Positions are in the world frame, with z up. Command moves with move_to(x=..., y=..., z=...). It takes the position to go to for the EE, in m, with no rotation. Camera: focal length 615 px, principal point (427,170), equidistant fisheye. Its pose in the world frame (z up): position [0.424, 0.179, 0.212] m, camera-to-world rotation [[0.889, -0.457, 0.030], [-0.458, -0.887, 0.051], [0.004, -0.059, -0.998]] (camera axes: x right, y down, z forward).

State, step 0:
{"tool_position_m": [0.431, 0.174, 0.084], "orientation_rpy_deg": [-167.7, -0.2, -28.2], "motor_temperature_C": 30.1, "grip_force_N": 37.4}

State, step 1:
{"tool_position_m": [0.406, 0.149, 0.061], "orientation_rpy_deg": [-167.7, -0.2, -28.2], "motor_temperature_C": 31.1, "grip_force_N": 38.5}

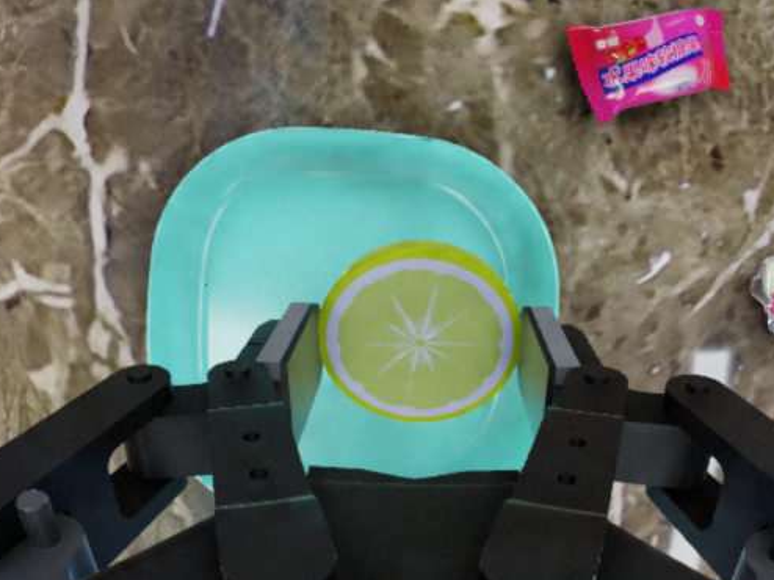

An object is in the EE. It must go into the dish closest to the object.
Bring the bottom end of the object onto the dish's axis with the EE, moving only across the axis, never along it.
move_to(x=0.379, y=0.150, z=0.061)

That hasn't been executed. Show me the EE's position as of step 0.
[0.431, 0.174, 0.084]

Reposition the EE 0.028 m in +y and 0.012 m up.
move_to(x=0.406, y=0.177, z=0.073)
